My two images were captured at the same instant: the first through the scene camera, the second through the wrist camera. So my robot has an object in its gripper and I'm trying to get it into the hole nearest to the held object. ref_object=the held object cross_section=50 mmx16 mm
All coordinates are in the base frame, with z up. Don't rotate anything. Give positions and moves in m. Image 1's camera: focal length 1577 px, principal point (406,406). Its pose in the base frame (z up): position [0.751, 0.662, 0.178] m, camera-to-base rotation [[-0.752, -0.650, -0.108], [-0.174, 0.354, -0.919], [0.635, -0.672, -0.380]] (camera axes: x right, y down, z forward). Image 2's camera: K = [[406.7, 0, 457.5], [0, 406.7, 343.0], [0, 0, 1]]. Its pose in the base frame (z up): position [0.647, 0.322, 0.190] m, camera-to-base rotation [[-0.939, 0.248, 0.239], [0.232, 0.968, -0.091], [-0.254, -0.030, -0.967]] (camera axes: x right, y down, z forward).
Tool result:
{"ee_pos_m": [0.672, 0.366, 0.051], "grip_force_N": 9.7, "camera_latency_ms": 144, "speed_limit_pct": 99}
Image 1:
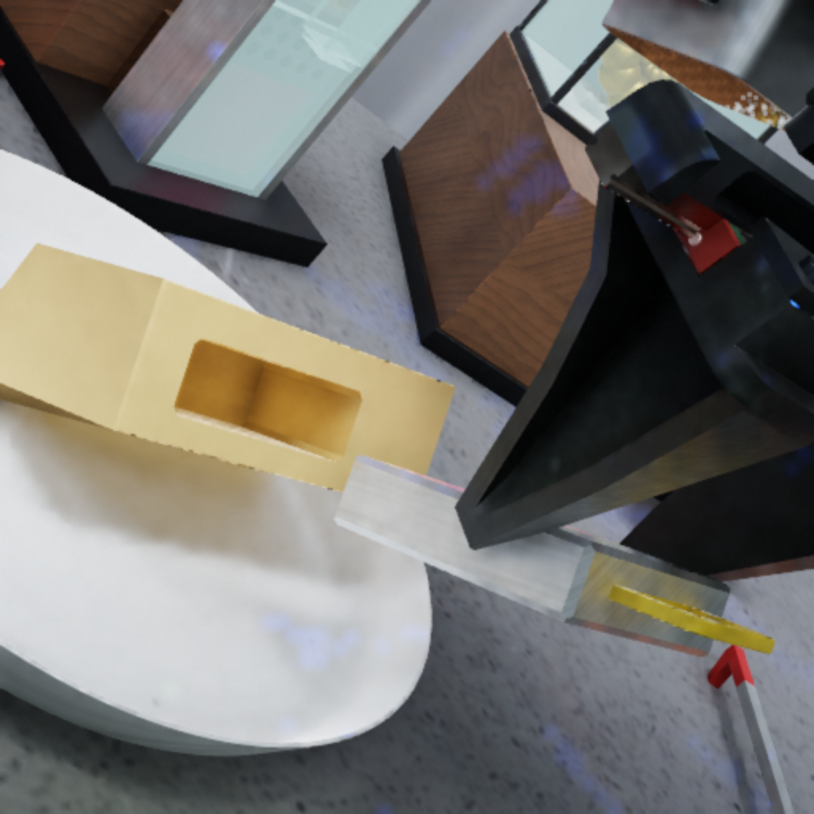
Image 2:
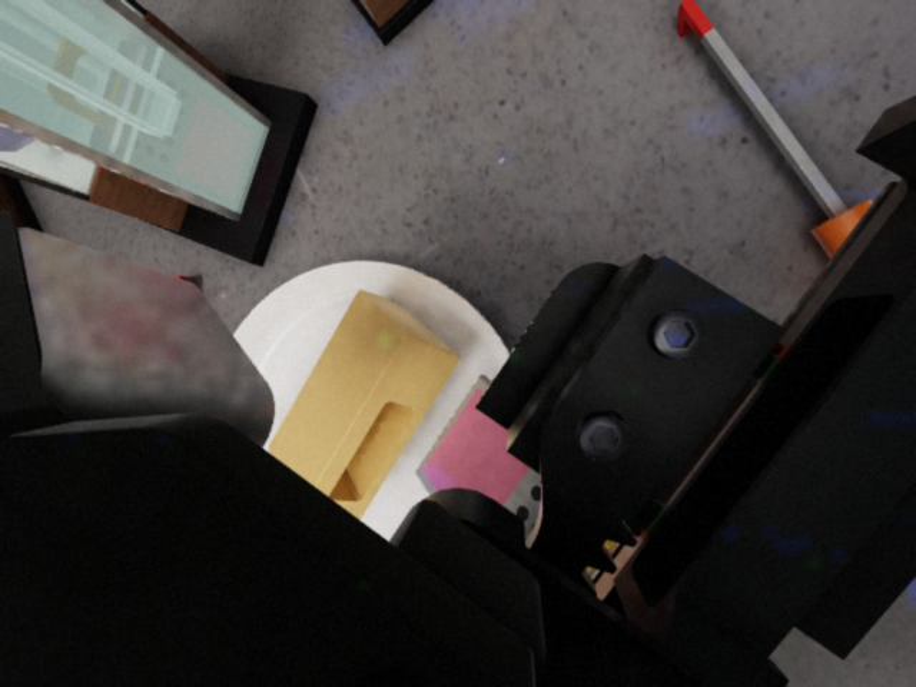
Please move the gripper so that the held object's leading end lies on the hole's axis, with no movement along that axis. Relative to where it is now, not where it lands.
[0.028, 0.017, 0.011]
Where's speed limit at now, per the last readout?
99%
